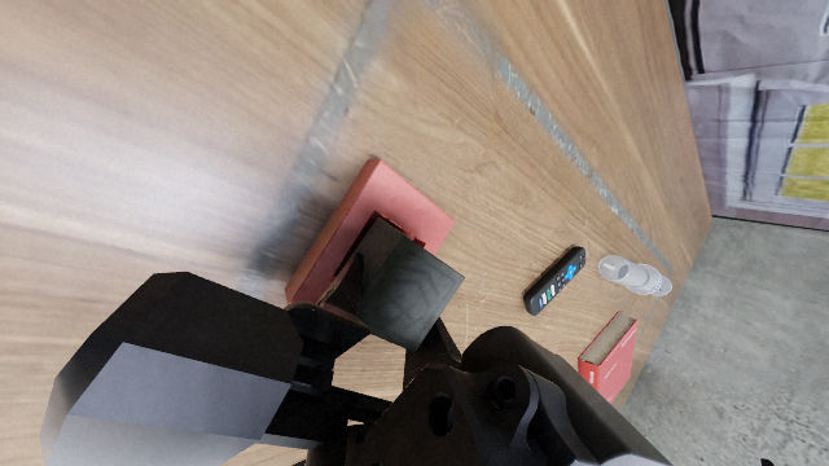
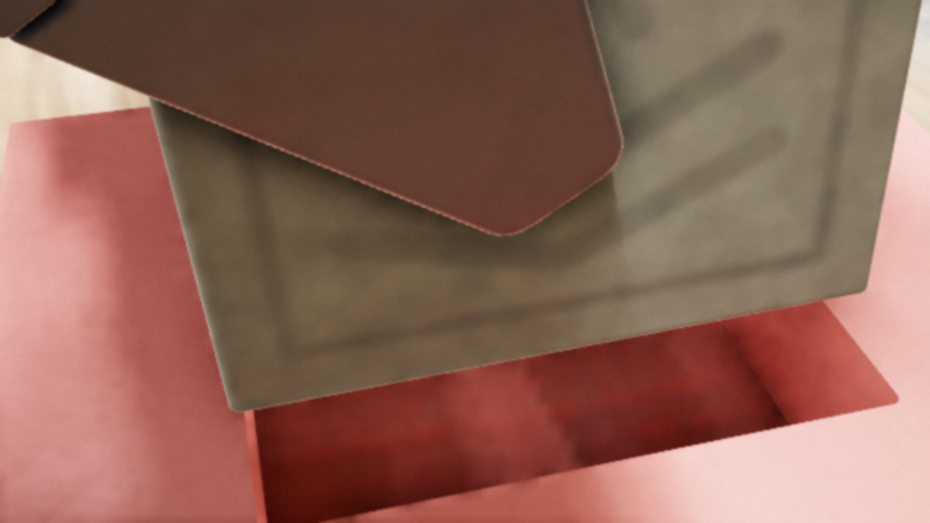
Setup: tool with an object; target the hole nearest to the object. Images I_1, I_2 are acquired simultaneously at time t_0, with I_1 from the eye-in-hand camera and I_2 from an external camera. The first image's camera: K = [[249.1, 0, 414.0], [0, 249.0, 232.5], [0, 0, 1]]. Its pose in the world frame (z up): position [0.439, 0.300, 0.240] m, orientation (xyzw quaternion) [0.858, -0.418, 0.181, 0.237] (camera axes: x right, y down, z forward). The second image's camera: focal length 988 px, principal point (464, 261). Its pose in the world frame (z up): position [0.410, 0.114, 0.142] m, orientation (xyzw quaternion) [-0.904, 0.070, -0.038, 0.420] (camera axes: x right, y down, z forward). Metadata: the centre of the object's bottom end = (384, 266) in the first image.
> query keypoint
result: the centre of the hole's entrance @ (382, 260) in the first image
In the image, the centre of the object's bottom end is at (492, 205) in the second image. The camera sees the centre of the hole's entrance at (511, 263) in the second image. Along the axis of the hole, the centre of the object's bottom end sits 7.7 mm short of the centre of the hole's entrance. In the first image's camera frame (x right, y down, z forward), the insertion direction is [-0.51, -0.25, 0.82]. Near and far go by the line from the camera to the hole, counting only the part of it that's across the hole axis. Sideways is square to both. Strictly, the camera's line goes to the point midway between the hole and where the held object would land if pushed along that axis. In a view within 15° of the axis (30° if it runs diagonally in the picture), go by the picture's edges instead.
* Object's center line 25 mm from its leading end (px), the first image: (394, 279)
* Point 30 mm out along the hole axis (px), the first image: (399, 275)
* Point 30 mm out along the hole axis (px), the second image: (525, 11)
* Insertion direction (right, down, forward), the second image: [-0.01, 0.77, 0.64]
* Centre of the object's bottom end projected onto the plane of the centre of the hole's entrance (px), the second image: (490, 262)
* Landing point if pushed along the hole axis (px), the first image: (379, 262)

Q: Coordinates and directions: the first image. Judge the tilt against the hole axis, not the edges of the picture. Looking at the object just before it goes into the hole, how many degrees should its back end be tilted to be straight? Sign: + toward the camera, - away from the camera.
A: -7°

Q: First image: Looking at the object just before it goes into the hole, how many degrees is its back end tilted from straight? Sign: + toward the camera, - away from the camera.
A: +7°

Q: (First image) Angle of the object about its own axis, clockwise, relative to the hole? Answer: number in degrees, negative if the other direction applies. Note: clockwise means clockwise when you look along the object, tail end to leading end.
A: +2

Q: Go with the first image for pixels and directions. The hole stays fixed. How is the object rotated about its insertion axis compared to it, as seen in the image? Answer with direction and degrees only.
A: clockwise 2 degrees

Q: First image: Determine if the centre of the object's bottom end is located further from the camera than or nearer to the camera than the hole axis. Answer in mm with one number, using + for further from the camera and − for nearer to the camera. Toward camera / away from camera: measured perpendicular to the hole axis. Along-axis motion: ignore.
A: -0.4

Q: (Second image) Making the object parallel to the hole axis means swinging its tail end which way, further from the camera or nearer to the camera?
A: Nearer
